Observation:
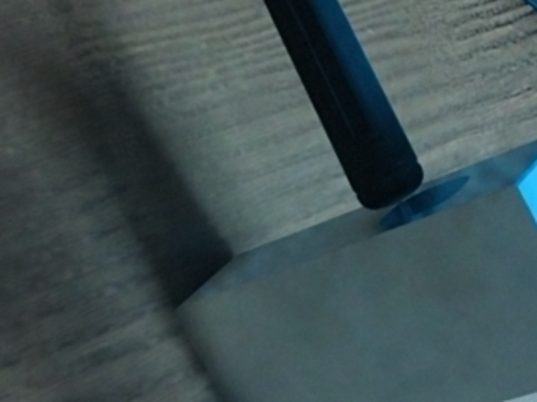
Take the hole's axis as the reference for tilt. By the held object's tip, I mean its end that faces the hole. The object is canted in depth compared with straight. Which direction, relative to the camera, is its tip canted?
Toward the camera

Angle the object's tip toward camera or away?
away

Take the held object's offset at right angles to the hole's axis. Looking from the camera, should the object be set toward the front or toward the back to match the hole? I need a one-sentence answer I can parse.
It should be set toward the front.

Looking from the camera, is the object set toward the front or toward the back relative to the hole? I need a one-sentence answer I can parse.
It is set toward the back.

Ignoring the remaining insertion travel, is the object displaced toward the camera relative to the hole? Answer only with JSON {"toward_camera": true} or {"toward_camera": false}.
{"toward_camera": false}

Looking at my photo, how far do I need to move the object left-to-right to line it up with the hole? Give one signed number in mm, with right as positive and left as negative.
+5 mm
